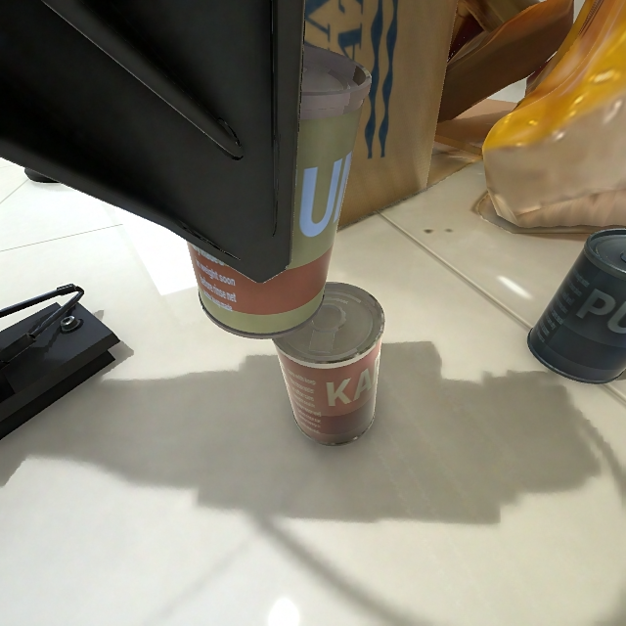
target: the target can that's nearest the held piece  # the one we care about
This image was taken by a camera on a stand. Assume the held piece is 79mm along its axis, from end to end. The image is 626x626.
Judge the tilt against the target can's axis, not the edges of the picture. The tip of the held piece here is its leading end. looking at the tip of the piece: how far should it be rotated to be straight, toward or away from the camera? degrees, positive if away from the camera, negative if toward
-9.3°
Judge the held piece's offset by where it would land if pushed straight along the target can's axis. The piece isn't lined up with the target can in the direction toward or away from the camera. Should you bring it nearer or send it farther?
Nearer
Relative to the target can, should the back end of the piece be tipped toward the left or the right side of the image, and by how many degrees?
Toward the left side, 10.8 degrees
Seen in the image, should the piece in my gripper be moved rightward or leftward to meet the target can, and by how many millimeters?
Rightward, 25.5 mm
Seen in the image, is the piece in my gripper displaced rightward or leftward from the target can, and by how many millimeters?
Leftward, 25.5 mm
